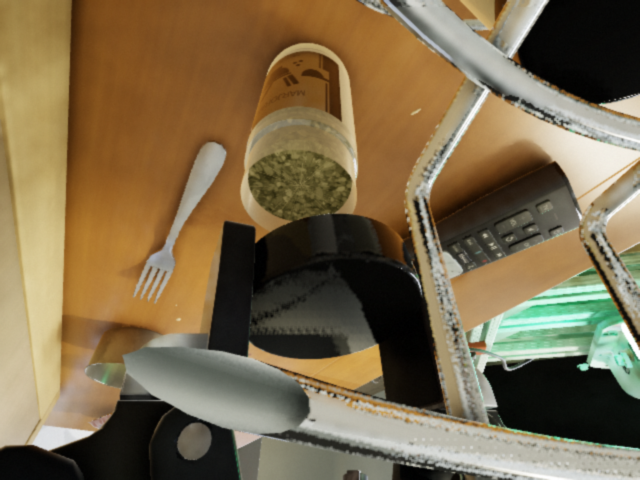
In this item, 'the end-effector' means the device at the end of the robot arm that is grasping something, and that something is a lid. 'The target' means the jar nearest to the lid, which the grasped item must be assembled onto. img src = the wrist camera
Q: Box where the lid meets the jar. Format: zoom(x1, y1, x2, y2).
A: zoom(190, 80, 510, 400)
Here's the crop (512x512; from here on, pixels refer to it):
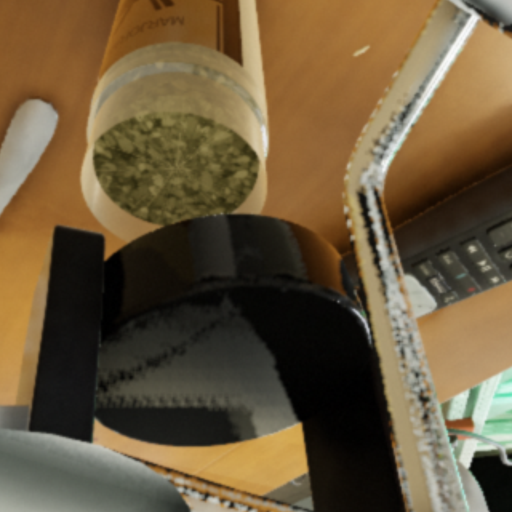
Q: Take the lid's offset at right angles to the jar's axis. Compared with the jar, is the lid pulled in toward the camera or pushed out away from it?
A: Pulled in
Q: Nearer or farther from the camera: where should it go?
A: farther
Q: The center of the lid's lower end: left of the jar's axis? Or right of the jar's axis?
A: Right
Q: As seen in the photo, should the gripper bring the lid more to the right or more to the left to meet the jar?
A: It should bring it more to the left.
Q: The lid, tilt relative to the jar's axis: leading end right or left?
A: Left
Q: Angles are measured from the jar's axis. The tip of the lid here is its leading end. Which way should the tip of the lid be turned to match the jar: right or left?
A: Right
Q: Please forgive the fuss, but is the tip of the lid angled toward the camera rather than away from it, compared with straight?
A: No
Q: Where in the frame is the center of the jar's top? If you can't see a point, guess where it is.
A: (176, 168)
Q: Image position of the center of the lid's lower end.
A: (215, 314)
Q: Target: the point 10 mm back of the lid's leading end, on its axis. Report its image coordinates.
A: (225, 365)
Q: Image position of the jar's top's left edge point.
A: (92, 164)
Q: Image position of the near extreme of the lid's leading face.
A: (224, 212)
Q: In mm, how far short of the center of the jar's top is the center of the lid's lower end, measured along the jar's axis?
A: 41.8 mm
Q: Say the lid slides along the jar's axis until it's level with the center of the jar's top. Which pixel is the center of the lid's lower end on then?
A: (216, 158)
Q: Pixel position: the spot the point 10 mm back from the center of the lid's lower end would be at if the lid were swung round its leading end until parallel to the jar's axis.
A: (215, 367)
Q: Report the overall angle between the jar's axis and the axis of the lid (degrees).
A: 9 degrees
